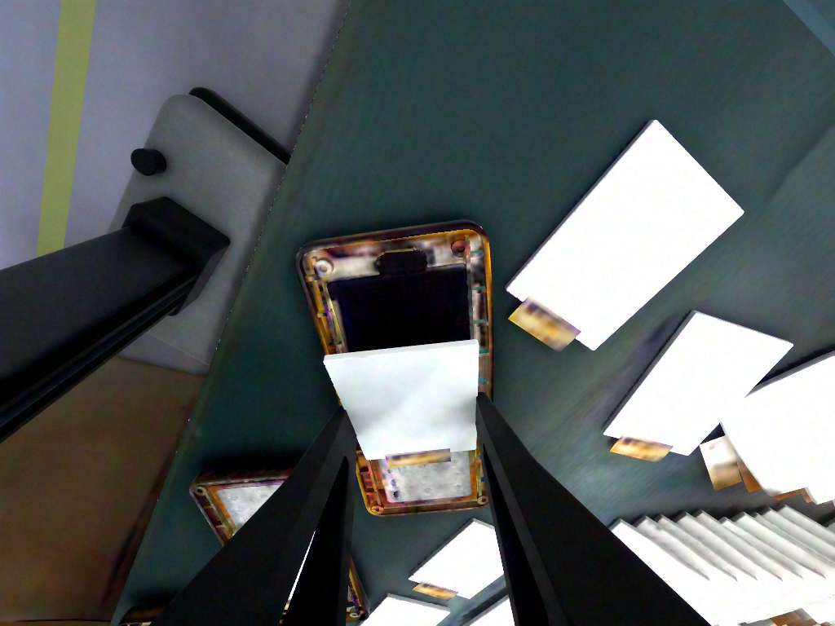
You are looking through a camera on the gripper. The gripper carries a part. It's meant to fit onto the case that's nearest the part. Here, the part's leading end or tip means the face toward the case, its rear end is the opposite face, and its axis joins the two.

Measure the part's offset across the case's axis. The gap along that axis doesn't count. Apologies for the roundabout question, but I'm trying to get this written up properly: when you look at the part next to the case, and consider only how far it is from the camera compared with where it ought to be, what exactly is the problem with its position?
It's too close to the camera
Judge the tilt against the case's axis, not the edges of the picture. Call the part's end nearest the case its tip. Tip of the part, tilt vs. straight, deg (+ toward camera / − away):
15°
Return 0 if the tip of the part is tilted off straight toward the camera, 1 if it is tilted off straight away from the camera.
0
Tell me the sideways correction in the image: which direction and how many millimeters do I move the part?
Right, 1.3 mm
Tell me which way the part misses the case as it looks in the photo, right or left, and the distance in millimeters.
Left, 1.3 millimeters
